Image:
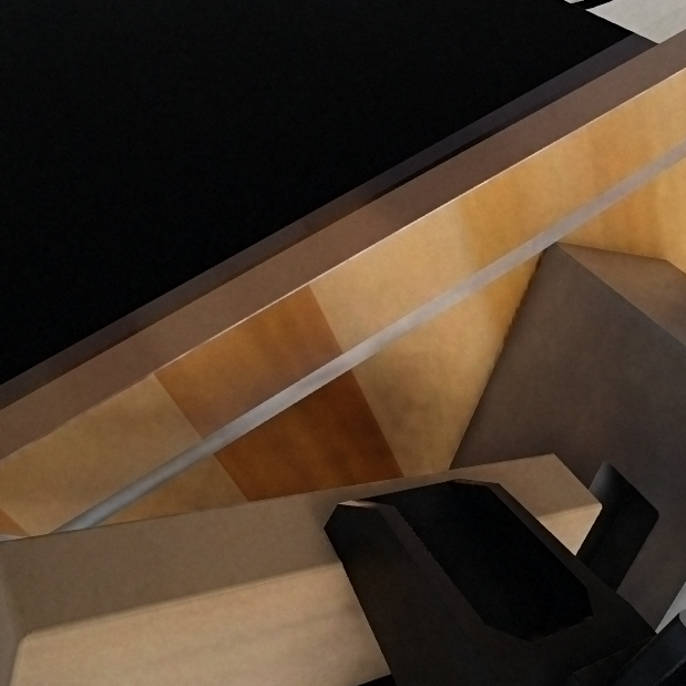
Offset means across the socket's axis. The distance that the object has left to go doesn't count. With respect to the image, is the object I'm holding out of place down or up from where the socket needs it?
up
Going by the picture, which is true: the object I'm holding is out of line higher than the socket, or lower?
higher
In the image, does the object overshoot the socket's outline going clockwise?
Yes.
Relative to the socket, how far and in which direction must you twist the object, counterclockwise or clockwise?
Twist it 2° counterclockwise.
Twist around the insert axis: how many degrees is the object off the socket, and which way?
2°, clockwise
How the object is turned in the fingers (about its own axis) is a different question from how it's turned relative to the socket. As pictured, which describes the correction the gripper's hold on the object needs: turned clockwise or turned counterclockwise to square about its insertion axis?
It needs to be turned clockwise.
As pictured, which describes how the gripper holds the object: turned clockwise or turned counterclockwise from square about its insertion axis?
It's held turned counterclockwise from square.
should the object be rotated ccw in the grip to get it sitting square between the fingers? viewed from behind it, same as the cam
no
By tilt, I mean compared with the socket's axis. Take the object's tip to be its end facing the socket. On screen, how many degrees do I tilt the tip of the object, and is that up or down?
2°, down
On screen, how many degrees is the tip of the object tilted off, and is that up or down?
2°, up
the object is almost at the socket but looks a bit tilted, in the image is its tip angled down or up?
its tip is angled up.
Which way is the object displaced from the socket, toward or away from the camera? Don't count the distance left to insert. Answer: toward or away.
away
